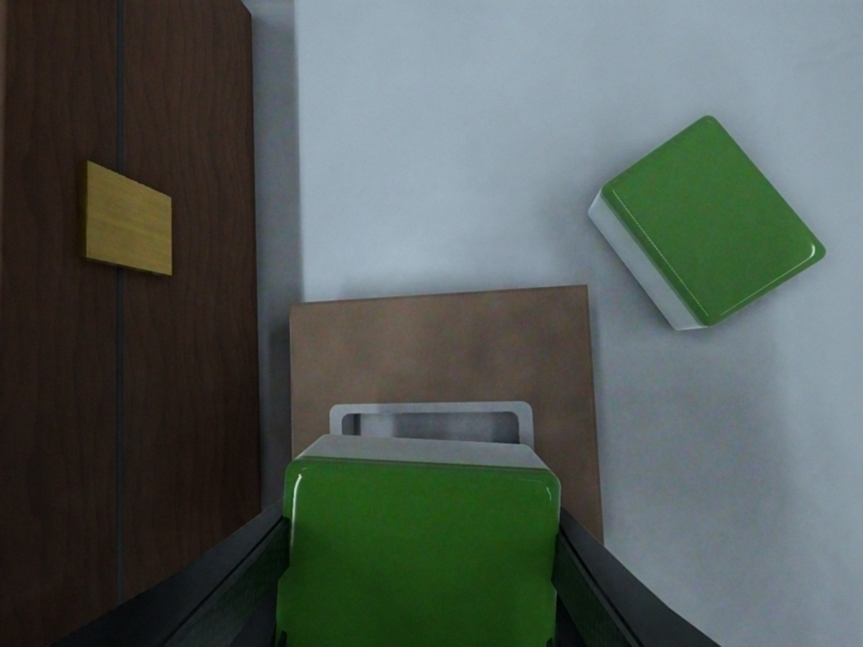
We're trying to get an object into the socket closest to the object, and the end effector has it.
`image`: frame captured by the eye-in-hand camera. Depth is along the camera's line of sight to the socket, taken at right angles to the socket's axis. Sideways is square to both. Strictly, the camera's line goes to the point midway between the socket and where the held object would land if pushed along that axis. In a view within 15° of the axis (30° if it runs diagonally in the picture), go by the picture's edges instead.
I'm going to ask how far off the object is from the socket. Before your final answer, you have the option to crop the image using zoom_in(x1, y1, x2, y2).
zoom_in(250, 217, 680, 647)
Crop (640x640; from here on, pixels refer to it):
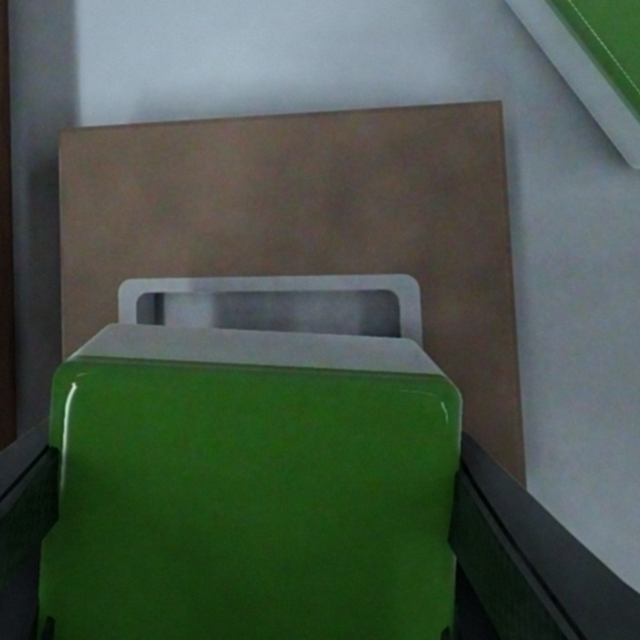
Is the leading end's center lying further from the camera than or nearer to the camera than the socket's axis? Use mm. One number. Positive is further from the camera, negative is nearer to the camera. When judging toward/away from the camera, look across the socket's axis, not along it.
0.7
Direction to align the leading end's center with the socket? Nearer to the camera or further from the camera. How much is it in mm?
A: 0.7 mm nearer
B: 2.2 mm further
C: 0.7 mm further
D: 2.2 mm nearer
A
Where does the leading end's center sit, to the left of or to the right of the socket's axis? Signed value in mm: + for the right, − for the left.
2.9
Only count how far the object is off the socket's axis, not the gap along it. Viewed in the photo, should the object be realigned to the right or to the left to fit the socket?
Left
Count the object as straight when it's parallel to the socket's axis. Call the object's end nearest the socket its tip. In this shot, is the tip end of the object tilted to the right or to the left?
It's tilted to the left.
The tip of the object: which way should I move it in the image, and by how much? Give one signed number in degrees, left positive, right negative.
-9°
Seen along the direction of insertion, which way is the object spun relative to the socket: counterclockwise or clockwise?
It's spun clockwise.
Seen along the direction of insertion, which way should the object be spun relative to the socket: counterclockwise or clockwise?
It should be spun counterclockwise.
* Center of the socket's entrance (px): (266, 390)
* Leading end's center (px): (255, 442)
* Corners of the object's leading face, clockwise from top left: (105, 320), (417, 337), (407, 566), (91, 549)
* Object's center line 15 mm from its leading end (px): (252, 486)
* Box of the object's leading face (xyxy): [91, 320, 417, 566]
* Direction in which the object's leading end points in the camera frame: [0.00, 0.04, 1.00]
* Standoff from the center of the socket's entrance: 21.2 mm
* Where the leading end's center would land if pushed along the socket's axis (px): (277, 401)
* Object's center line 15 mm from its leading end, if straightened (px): (233, 483)
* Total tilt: 10 degrees
